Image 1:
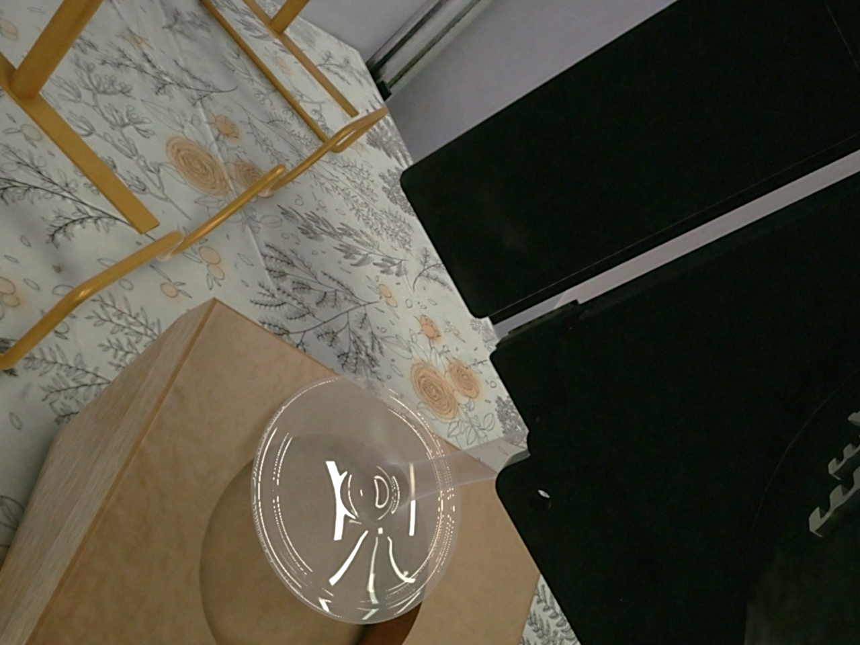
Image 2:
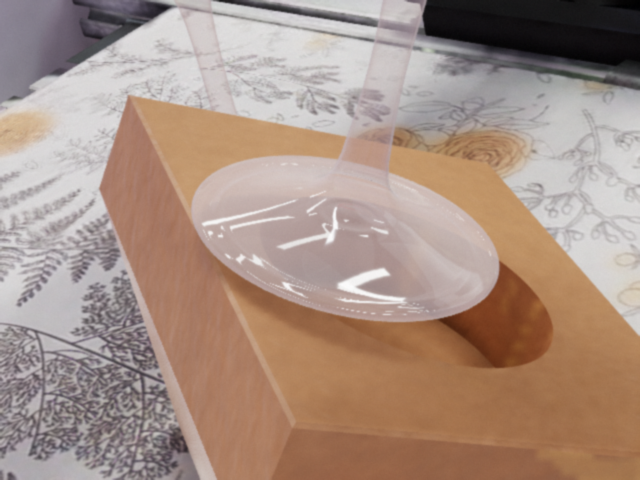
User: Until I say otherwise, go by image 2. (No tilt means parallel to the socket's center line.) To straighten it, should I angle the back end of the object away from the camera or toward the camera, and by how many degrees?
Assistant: Away from the camera, 4 degrees
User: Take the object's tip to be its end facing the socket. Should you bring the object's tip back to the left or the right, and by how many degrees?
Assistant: The left, 7°
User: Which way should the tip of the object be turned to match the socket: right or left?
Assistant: Left
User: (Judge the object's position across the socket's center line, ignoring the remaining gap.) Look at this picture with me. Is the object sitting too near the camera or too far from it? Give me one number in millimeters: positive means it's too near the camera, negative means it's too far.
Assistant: +11.4 mm
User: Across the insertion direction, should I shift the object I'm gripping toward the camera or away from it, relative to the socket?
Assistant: I should shift it away from the camera.
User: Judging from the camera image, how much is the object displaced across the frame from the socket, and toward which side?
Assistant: 16.5 mm toward the left
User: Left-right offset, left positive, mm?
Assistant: 16.5 mm
